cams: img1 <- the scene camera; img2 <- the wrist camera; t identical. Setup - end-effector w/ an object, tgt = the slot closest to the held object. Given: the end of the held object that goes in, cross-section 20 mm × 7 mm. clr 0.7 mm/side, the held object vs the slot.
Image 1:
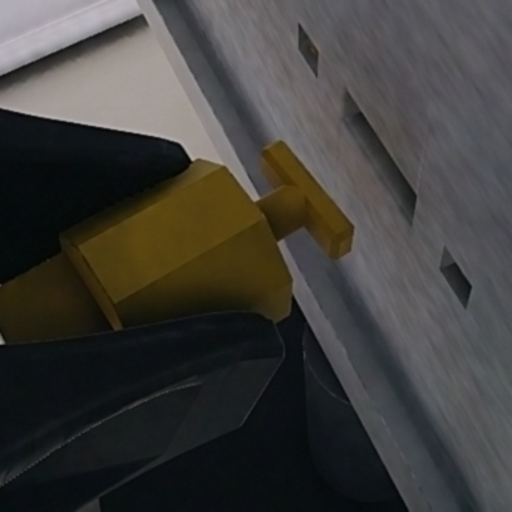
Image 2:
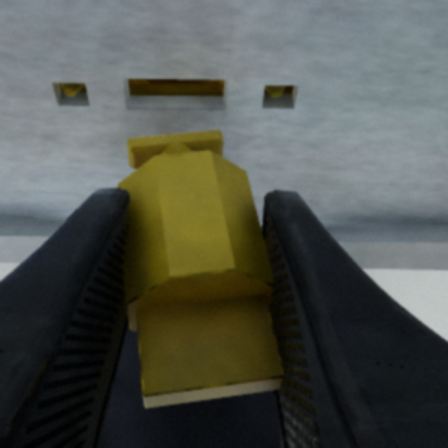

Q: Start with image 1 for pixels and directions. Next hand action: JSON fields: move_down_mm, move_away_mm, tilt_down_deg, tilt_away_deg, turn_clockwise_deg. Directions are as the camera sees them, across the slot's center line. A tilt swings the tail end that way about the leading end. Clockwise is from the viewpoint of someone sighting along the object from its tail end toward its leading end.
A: {"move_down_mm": -2.0, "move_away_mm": -3.3, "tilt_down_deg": -7, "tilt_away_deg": 6, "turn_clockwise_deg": -1}
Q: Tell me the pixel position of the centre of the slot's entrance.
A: (375,154)
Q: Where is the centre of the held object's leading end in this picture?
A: (317,192)
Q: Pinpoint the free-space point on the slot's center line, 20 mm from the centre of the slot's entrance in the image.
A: (258,202)
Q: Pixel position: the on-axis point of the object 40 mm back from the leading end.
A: (93,321)
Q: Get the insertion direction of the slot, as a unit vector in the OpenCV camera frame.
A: [0.92, -0.34, 0.18]
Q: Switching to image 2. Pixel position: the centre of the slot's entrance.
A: (175,95)
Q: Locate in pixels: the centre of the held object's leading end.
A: (174,141)
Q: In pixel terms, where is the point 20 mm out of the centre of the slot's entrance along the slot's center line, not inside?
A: (171,168)
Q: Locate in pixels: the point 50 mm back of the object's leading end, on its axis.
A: (211,376)
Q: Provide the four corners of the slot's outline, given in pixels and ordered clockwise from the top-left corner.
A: (124,80), (224,82), (223,110), (128,109)
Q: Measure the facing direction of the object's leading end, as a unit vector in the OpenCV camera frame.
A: [-0.14, -0.75, 0.64]
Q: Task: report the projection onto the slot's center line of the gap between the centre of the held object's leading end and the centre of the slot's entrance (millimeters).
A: 9.9 mm
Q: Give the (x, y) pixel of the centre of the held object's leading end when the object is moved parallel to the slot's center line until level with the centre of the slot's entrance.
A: (176,107)
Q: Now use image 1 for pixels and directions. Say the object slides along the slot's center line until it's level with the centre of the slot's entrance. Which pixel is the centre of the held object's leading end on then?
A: (374,169)
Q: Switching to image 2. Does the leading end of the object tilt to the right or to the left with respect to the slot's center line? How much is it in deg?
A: Left, 9°
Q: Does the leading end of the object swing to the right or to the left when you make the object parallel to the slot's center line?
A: Right
